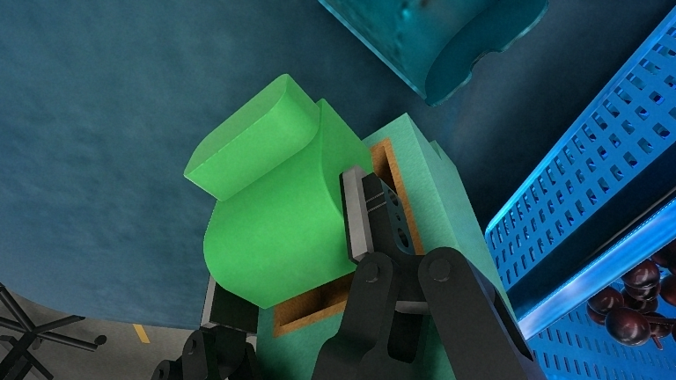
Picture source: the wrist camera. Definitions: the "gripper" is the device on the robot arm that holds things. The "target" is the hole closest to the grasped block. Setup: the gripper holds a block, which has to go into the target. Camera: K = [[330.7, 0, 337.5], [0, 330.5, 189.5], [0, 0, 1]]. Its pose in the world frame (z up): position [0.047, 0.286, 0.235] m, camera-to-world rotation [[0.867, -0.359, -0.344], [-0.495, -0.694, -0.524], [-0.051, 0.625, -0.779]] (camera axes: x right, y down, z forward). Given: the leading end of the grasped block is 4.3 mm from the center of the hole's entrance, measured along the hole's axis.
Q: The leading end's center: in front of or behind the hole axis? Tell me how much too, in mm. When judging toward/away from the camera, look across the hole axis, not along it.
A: 5.3 mm behind
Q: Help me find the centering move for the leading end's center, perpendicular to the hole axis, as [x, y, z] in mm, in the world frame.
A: [4.7, 0.0, 3.0]
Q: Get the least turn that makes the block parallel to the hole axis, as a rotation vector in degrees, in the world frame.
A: [6, 1, 0]
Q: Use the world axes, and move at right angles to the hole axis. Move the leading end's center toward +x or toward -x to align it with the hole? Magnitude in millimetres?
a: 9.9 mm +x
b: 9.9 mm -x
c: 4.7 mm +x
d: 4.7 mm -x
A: c
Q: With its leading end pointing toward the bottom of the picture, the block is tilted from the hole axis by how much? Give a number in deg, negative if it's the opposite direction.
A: 3.7
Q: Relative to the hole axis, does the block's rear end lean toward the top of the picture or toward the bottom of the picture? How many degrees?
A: 3.7° up
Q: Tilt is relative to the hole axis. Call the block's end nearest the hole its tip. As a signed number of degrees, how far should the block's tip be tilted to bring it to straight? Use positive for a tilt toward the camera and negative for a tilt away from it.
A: -5.1°
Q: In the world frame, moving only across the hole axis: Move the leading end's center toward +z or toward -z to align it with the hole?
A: +z
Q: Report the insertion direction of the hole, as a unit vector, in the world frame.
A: [0.13, -0.97, -0.21]
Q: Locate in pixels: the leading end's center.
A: (320,225)
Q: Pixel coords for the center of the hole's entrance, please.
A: (334,230)
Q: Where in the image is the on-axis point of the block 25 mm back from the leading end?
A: (283,195)
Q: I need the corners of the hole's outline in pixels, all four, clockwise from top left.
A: (282,206), (383,145), (419,270), (279,327)
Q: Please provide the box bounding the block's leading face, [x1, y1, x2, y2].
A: [263, 151, 385, 309]
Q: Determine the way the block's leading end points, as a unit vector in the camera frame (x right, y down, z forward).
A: [0.61, 0.57, 0.55]
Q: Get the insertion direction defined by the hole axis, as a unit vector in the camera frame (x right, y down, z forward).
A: [0.60, 0.49, 0.63]
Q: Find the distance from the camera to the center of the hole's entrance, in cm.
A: 15.4 cm
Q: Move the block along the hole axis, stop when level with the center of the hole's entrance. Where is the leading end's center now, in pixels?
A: (326,229)
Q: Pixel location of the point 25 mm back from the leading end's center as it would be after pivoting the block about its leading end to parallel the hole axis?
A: (283,200)
